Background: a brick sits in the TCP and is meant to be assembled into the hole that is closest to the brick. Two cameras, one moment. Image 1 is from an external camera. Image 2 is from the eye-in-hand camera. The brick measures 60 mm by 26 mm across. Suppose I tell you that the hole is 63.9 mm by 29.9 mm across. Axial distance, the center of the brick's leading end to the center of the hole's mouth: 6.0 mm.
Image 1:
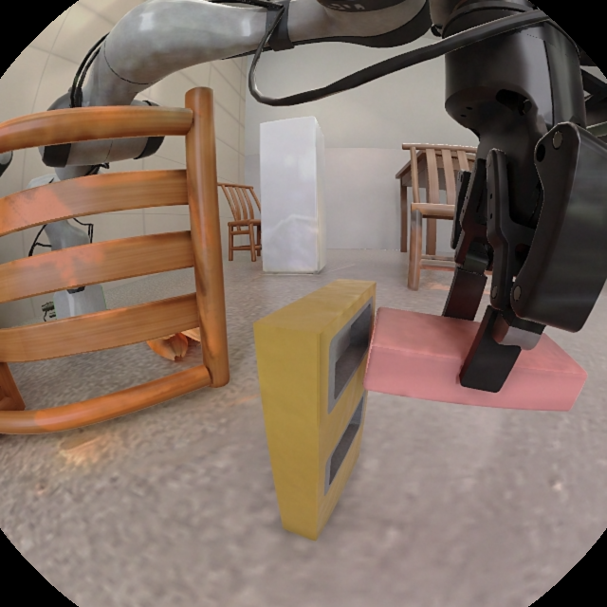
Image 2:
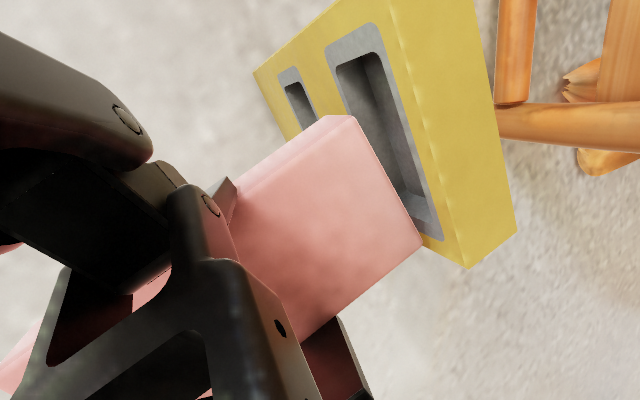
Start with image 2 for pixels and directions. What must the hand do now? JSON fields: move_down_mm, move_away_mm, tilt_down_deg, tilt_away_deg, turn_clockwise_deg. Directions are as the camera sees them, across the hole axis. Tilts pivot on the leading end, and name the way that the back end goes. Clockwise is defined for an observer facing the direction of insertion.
{"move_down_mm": -9.6, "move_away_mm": -6.5, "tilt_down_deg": -5, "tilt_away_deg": -8, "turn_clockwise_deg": 1}

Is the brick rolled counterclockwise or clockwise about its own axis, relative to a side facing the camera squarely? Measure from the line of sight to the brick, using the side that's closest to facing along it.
clockwise

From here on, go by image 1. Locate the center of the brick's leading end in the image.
(371, 342)

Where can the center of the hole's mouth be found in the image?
(355, 345)

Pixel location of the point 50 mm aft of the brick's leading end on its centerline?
(455, 355)

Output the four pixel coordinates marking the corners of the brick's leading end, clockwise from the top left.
(377, 305), (372, 340), (361, 390), (369, 344)

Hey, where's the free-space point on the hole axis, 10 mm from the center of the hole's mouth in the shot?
(374, 347)

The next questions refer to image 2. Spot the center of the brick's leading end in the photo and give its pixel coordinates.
(377, 178)

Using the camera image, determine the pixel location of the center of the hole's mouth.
(383, 145)

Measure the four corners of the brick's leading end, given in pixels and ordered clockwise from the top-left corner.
(328, 112), (355, 112), (427, 244), (393, 223)

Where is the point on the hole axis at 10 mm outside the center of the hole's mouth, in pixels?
(362, 158)

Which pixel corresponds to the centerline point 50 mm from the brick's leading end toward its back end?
(274, 257)

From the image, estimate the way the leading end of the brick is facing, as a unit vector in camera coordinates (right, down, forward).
[0.80, -0.60, 0.10]

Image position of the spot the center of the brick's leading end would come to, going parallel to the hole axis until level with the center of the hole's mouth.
(389, 171)

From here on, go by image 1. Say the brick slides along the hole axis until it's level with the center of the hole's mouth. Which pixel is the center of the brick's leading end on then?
(361, 340)
